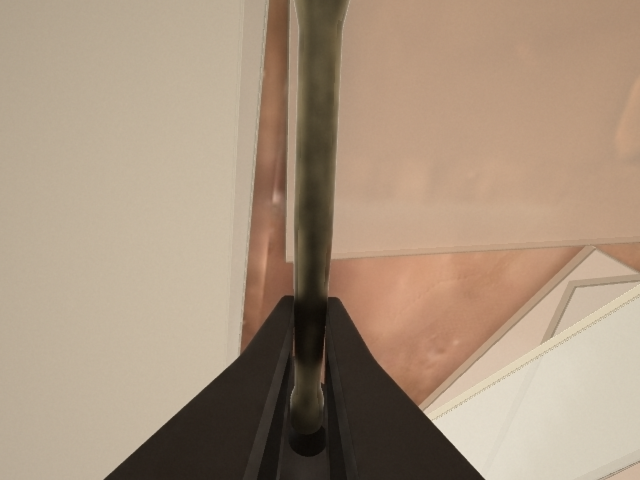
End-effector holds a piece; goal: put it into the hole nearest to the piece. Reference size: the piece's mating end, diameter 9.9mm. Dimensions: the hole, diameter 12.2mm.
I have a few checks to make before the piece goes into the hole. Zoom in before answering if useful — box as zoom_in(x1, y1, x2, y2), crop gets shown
zoom_in(220, 310, 380, 470)
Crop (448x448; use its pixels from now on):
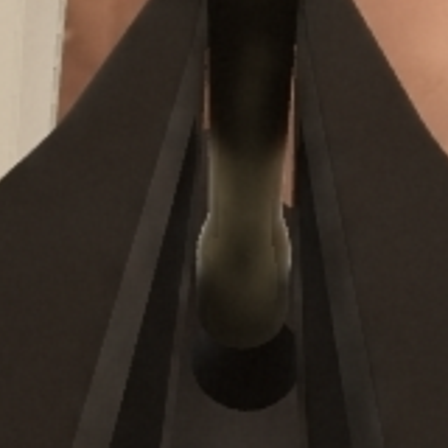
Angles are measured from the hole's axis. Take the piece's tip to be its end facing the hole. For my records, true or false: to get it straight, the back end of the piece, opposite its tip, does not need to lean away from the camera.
True
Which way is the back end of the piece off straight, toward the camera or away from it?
Away from the camera, by 7°.
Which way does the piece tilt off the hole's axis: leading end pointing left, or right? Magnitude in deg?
2° right
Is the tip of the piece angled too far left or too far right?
Too far right
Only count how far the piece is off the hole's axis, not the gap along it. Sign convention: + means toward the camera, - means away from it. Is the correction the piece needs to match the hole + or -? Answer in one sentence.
The correction is +.
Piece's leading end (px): (241, 314)
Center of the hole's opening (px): (246, 357)
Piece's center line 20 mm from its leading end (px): (247, 168)
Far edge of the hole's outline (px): (250, 308)
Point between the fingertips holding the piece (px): (253, 6)
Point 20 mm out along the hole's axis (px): (257, 234)
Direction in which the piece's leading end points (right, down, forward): [-0.04, 0.93, 0.37]
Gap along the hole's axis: 5.0 mm
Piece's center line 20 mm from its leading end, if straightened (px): (252, 186)
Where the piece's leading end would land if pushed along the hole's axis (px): (239, 343)
